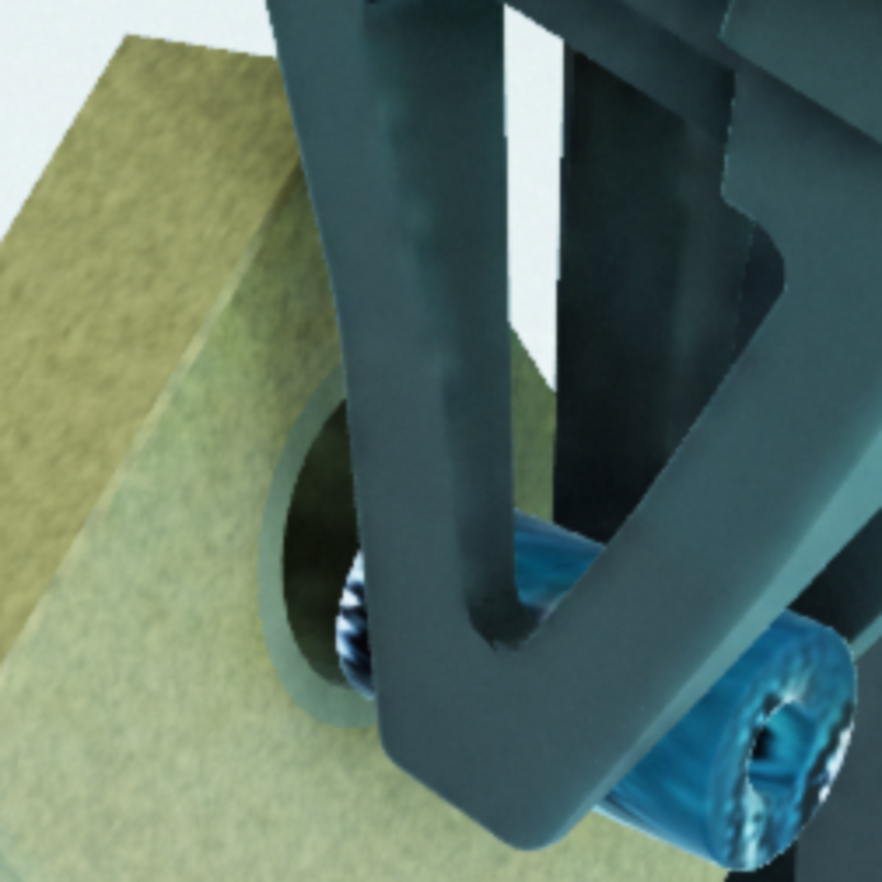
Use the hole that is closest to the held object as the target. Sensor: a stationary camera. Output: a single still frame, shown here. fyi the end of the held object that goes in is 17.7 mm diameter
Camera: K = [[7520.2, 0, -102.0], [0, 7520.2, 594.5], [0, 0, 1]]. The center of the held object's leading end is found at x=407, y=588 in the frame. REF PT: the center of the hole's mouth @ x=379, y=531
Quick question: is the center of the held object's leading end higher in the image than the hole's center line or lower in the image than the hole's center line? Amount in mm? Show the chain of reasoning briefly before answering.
Leading end at x=407, y=588, hole at x=379, y=531
Gap along the axis ≈ 1.4 mm
Pushed straight in, it lands at x=390, y=584
Its miss has a component of 49.8 px toward the bottom of the picture
Scale that way ≈ 14.16 px/mm
Offset = 49.8 / 14.16 = 3.5 mm
So: lower, 3.5 mm
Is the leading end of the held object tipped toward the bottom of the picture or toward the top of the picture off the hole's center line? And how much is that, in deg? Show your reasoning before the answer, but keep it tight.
Leading end at x=407, y=588
30 mm back along its center line: x=750, y=736
If it were straight, that would be at x=762, y=664
The difference has a component of 73.1 px toward the bottom of the picture
At about 14.65 px/mm, that's 73.1 / 14.65 = 5.0 mm
Its back end leans asin(5.0 / 30) = 10° that way, so its leading end points toward the top of the picture
So: up, 10 degrees
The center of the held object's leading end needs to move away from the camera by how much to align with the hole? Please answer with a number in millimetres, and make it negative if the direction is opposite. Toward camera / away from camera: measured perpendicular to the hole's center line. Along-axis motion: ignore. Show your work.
Leading end at x=407, y=588, hole at x=379, y=531
Gap along the axis ≈ 1.4 mm
Pushed straight in, it lands at x=390, y=584
Its miss has a component of 22.3 px further from the camera
Scale that way ≈ 8.08 px/mm
Offset = 22.3 / 8.08 = 2.8 mm
So: -2.8
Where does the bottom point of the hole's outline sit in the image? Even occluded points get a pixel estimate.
x=345, y=689
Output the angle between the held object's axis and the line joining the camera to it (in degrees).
58 degrees
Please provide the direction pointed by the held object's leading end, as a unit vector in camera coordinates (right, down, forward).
[-0.74, -0.34, 0.58]
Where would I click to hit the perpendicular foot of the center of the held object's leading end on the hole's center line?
x=395, y=535
